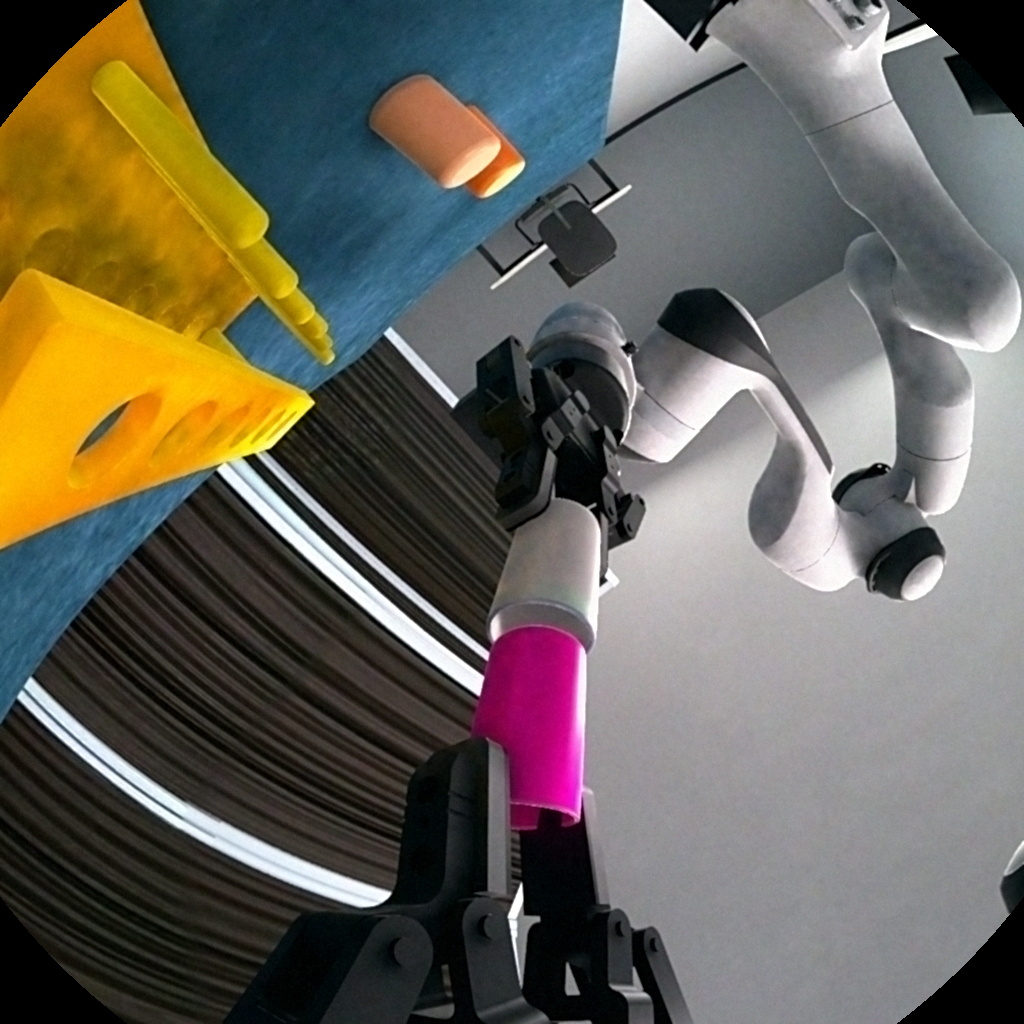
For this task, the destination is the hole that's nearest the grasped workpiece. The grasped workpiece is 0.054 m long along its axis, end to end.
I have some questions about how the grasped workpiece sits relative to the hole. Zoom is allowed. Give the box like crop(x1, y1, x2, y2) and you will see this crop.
crop(390, 580, 760, 950)
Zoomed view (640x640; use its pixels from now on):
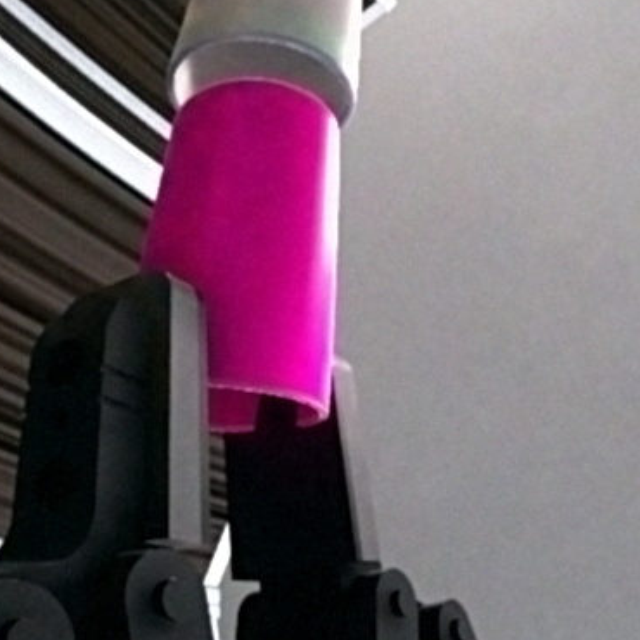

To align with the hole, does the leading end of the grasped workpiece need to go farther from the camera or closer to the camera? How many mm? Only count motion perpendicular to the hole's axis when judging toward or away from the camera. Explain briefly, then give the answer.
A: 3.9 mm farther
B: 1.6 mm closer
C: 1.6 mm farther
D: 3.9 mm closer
Leading end at [257, 118], hole at [259, 99]
Gap along the axis ≈ 5.6 mm
Pushed straight in, it lands at [261, 94]
Its miss has a component of 5.0 px closer to the camera
Scale that way ≈ 3.19 px/mm
Offset = 5.0 / 3.19 = 1.6 mm
Final answer: C

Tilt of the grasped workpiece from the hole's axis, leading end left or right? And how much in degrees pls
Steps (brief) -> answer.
Leading end at [257, 118]
50 mm back along its center line: [231, 385]
If it were straight, that would be at [208, 381]
The difference has a component of 23.1 px right
At about 6.89 px/mm, that's 23.1 / 6.89 = 3.4 mm
Its tail end leans asin(3.4 / 50) = 4° that way, so its leading end points left
Final answer: Left, 4 deg
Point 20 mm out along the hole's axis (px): [243, 189]
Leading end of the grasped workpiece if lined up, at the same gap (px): [255, 122]
